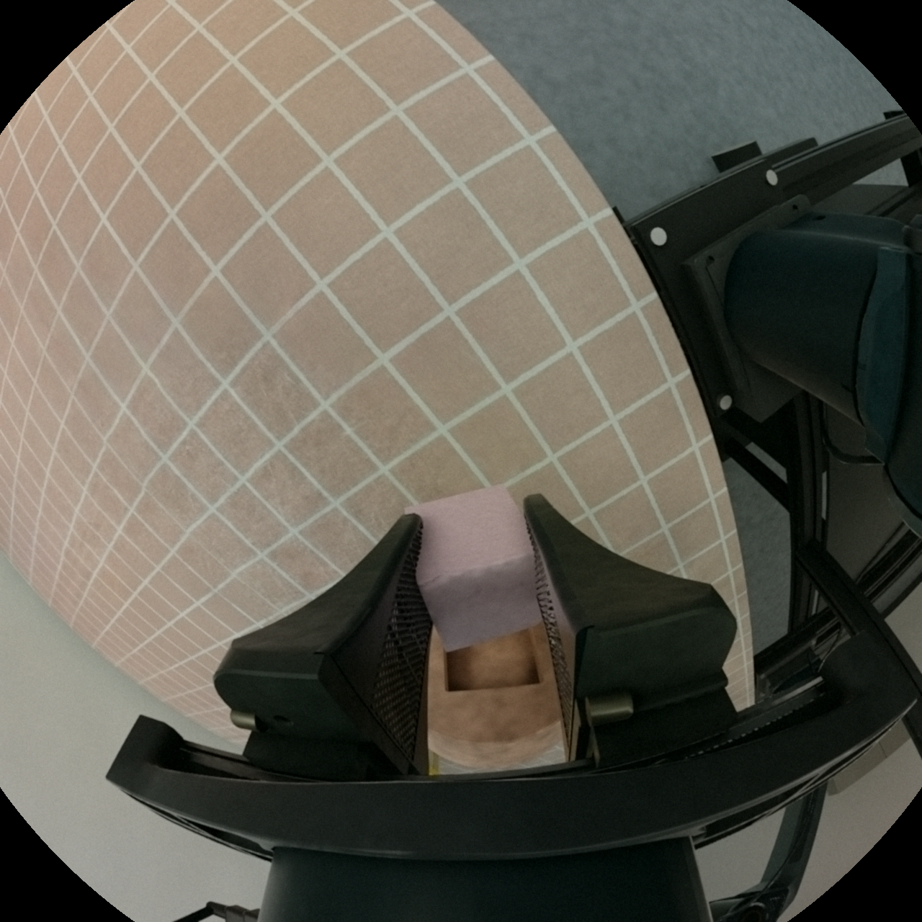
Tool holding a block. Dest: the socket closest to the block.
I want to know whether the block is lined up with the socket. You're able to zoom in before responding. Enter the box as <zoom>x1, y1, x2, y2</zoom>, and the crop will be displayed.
<zoom>340, 450, 600, 710</zoom>
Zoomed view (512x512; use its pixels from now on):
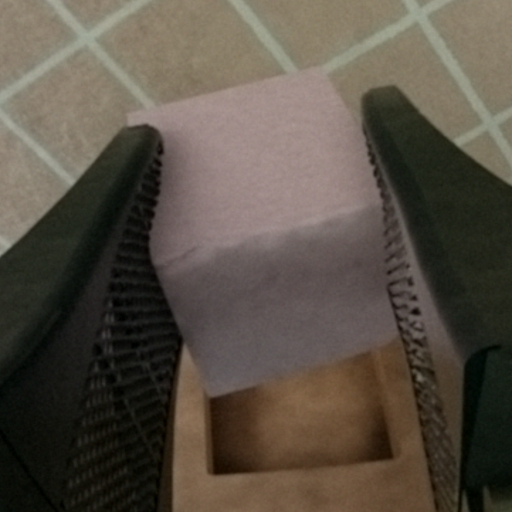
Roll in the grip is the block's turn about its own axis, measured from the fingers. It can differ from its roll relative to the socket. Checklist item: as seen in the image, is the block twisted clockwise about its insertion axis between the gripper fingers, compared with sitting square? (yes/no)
No
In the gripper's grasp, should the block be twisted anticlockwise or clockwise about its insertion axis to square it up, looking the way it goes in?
Clockwise
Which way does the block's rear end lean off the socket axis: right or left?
Left
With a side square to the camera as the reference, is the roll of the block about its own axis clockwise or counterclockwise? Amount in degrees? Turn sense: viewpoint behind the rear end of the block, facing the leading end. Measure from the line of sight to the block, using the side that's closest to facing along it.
3° counterclockwise
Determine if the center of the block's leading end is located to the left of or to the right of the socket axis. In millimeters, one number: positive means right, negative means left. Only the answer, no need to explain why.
-0.2
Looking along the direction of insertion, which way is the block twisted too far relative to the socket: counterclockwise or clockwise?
counterclockwise
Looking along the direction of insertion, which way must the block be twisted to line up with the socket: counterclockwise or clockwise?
clockwise
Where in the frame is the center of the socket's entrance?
(293, 388)
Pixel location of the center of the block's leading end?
(283, 293)
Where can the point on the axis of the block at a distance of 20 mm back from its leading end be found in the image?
(262, 209)
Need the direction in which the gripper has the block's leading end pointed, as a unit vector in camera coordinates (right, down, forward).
[0.20, 0.87, 0.45]
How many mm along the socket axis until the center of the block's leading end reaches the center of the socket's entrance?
29.4 mm
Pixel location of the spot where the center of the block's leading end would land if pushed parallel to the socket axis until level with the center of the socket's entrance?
(292, 387)
